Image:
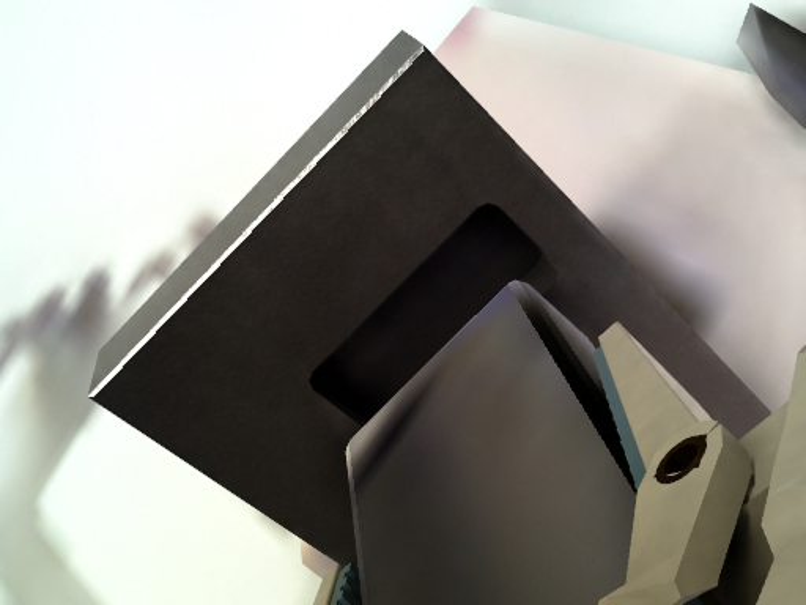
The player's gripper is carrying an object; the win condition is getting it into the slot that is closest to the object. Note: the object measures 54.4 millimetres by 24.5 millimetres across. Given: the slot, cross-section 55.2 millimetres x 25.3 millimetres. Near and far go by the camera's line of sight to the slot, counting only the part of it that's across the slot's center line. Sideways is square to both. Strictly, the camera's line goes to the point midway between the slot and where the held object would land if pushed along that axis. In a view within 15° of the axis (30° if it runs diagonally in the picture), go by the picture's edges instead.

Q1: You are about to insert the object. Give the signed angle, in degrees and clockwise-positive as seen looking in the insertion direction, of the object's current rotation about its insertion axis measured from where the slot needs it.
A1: -2°

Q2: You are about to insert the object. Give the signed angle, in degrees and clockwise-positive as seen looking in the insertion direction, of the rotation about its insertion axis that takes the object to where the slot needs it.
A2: +2°

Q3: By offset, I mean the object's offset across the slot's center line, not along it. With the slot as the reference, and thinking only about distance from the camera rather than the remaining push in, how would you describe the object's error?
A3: Further from the camera than the target

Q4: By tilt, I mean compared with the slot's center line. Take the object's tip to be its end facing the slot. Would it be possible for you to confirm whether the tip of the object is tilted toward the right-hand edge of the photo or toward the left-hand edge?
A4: It is tilted toward the right-hand edge.

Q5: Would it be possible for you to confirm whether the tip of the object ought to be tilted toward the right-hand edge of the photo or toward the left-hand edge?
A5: It ought to be tilted toward the left-hand edge.

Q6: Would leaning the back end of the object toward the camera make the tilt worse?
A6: Yes

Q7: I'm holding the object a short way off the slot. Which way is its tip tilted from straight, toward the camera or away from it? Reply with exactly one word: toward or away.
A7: away

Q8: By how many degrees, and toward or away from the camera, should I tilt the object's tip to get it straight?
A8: 3 degrees, toward the camera.
